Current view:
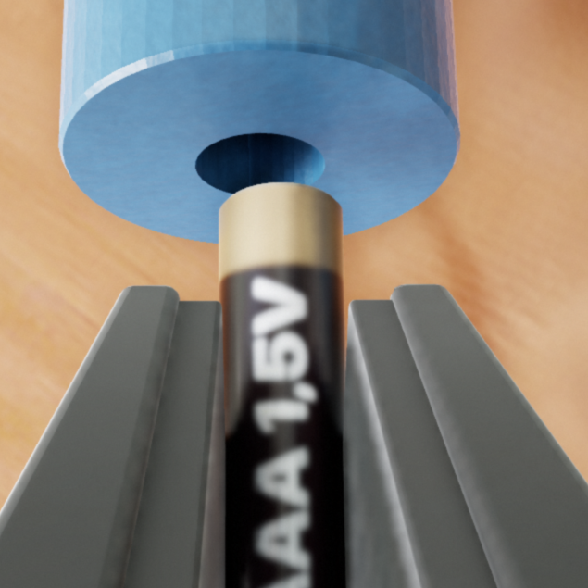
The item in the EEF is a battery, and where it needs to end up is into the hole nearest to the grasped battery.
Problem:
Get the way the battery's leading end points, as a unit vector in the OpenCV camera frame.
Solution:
[-0.01, -0.98, 0.20]

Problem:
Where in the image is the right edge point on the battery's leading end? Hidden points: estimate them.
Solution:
(338, 193)

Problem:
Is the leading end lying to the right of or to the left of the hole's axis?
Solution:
Right

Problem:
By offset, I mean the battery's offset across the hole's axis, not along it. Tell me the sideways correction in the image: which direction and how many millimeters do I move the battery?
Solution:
Left, 2 mm

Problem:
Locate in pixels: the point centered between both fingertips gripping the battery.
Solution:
(283, 433)

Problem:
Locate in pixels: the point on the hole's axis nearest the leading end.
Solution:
(260, 207)

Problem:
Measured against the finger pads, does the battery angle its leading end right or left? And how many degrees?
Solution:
0.0 degrees

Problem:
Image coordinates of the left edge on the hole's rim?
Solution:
(195, 167)

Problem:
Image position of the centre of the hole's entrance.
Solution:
(260, 167)

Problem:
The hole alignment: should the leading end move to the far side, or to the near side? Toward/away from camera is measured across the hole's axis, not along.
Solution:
Far side

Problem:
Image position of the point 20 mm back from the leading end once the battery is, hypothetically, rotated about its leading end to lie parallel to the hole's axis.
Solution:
(284, 425)

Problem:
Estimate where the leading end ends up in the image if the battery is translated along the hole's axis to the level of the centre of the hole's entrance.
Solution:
(279, 152)

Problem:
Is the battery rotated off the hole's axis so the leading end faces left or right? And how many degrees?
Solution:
0.3 degrees right

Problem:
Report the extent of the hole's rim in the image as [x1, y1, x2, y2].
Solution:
[195, 133, 325, 196]

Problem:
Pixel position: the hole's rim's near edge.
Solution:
(259, 133)

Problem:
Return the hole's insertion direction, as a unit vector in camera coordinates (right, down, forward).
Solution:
[-0.01, -0.98, 0.21]

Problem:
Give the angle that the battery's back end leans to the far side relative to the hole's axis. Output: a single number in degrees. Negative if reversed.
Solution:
0.5

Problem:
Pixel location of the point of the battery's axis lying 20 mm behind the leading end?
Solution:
(282, 425)

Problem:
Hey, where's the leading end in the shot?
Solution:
(280, 193)
